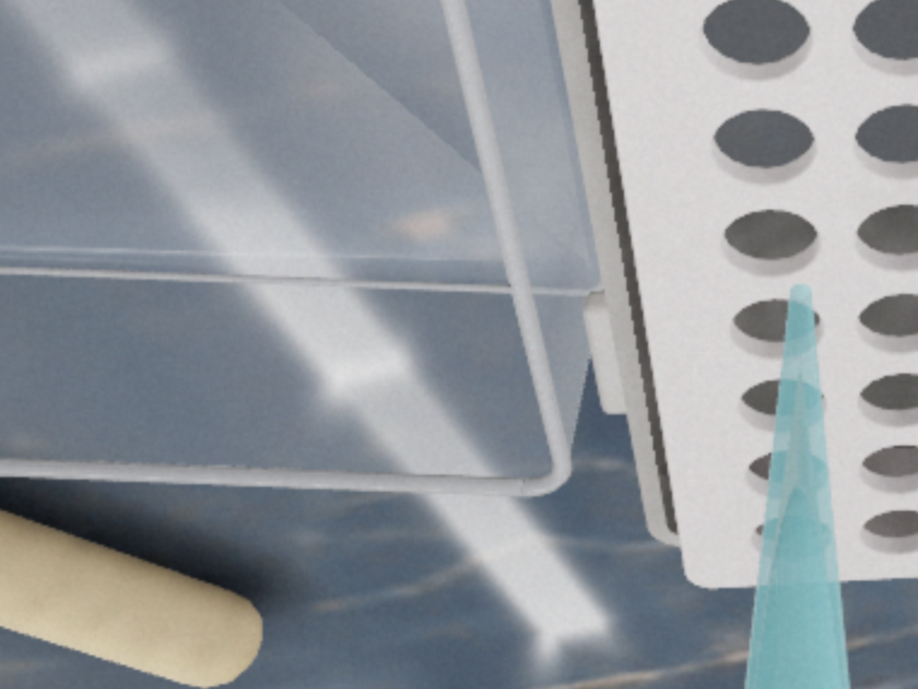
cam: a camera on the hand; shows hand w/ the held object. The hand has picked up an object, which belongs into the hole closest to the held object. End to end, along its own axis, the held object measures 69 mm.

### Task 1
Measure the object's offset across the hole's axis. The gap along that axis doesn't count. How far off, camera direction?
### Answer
2.1 mm too close to the camera.
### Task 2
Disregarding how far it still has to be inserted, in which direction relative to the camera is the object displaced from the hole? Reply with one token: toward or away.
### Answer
toward
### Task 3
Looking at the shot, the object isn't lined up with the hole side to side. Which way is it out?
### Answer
Right
